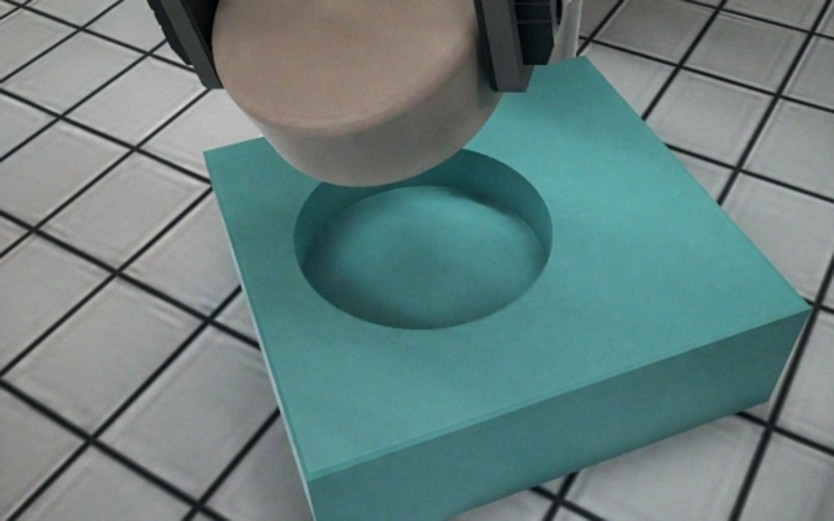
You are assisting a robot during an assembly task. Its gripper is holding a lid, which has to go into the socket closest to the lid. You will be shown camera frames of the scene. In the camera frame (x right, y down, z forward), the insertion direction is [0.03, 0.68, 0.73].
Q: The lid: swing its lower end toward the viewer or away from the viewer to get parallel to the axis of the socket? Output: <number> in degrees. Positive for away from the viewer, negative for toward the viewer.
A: -19
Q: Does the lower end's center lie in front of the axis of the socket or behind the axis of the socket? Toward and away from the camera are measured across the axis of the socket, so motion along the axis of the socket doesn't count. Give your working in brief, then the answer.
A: Lower end at (381, 68), socket at (422, 228)
Gap along the axis ≈ 39.2 mm
Pushed straight in, it lands at (390, 189)
Its miss has a component of 40.3 px away from the viewer
Scale that way ≈ 2.6 px/mm
Offset = 40.3 / 2.6 = 15.5 mm
So: behind
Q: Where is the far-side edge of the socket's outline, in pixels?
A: (416, 145)
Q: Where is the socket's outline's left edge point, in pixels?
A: (293, 235)
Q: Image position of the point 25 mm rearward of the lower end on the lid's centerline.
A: (344, 2)
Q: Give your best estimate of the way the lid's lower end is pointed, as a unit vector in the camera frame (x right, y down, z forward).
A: [0.28, 0.37, 0.88]
